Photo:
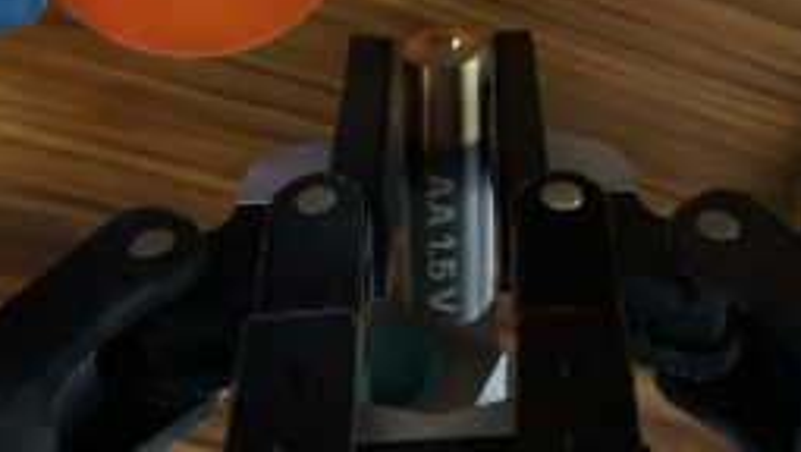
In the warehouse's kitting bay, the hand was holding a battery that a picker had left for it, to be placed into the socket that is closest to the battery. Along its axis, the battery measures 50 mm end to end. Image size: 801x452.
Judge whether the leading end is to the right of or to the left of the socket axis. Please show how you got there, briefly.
Leading end at (449, 306), socket at (384, 376)
Gap along the axis ≈ 5.2 mm
Pushed straight in, it lands at (449, 323)
Its miss has a component of 68.8 px to the right
Scale that way ≈ 5.96 px/mm
Offset = 68.8 / 5.96 = 11.5 mm
Final answer: right

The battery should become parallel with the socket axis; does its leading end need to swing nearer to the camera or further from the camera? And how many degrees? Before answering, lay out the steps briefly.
If it were straight, the battery would be seen about 31° from end-on
It's seen about 55° from end-on
Its rear end leans 55 - 31 = 24° further from the camera, so its leading end points nearer to the camera
Final answer: 24 deg further

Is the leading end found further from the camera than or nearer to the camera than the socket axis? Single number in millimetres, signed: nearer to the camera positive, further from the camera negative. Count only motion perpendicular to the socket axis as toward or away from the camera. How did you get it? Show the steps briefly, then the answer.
Leading end at (449, 306), socket at (384, 376)
Gap along the axis ≈ 5.2 mm
Pushed straight in, it lands at (449, 323)
Its miss has a component of 44.6 px further from the camera
Scale that way ≈ 5.6 px/mm
Offset = 44.6 / 5.6 = 8.0 mm
Final answer: -8.0

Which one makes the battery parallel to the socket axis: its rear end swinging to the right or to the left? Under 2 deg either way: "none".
left
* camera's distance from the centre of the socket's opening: 19.8 cm
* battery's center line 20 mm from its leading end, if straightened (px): (446, 238)
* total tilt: 24 deg
